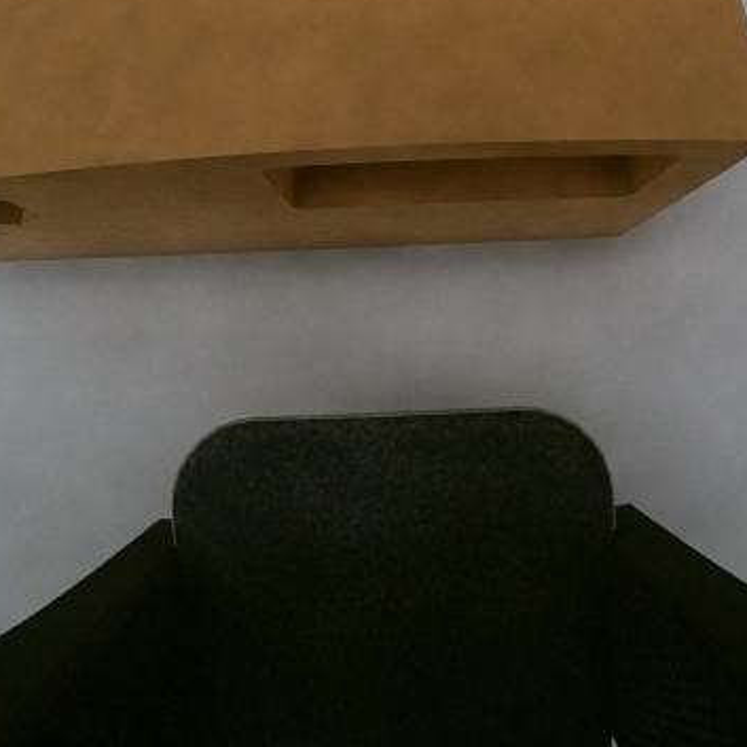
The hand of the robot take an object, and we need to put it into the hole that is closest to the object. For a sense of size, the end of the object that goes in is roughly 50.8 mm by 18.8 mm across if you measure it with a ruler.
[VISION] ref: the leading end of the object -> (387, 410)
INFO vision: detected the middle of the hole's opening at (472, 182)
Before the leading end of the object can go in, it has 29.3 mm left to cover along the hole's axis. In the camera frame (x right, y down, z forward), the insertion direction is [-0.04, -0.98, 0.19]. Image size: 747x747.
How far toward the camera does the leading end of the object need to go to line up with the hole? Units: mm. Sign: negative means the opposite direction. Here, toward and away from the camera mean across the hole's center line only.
-3

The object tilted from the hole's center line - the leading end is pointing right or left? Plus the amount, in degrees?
1° left

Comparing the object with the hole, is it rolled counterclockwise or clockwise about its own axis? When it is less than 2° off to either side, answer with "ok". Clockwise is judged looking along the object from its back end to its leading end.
Clockwise

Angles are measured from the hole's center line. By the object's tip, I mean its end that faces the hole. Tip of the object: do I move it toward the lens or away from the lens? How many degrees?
Toward the lens, 4°

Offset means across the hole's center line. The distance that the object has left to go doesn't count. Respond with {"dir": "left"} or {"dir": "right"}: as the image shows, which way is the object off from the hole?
{"dir": "left"}

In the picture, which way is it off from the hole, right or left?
left
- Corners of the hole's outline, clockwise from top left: (257, 168), (685, 154), (631, 196), (293, 209)
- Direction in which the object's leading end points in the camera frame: [-0.05, -0.96, 0.26]
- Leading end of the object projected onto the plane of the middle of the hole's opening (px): (379, 180)
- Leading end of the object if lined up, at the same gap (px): (484, 404)
